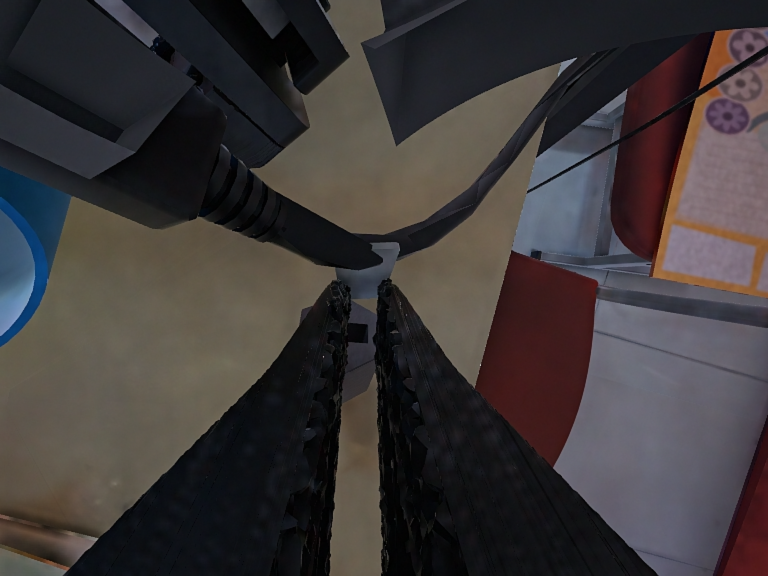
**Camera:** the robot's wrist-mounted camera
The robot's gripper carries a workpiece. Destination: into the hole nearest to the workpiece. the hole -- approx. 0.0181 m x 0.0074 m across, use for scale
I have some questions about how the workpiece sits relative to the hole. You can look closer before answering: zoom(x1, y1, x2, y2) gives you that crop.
zoom(240, 140, 480, 380)
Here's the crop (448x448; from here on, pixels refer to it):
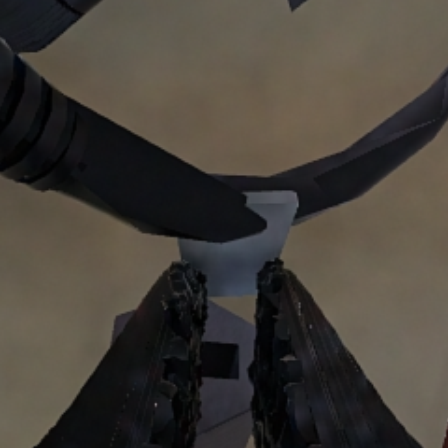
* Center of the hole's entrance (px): (187, 357)
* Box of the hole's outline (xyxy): [132, 335, 239, 379]
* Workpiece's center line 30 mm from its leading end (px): (236, 203)
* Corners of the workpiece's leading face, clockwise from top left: (187, 289), (266, 285), (267, 294), (188, 299)
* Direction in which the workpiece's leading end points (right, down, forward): [-0.10, 0.32, 0.94]
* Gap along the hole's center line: 18.6 mm
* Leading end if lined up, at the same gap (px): (200, 290)
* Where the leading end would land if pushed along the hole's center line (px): (211, 358)
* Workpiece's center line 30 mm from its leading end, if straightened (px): (269, 123)
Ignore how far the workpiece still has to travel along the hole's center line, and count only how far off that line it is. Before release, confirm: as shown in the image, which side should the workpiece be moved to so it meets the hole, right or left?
Left
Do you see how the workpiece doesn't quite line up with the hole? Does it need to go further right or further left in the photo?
It needs to go further left.
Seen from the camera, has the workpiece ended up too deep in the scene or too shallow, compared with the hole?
Too deep
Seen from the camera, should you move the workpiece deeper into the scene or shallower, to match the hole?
Shallower
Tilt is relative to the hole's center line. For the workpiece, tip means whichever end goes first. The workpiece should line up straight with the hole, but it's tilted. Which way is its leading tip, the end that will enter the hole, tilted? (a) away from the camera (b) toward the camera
a
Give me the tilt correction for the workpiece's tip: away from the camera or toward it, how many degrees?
Toward the camera, 23°
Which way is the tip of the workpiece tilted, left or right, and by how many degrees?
Right, 3 degrees
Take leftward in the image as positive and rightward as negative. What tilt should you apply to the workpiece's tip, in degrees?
3°
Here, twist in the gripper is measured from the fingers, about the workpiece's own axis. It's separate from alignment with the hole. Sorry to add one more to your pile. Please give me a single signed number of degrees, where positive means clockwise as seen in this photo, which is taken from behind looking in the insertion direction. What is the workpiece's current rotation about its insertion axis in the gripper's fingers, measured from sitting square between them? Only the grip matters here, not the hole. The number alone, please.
-5
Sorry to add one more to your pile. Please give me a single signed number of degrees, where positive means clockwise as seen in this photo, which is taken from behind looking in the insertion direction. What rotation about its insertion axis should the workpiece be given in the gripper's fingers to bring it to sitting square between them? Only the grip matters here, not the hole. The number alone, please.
5
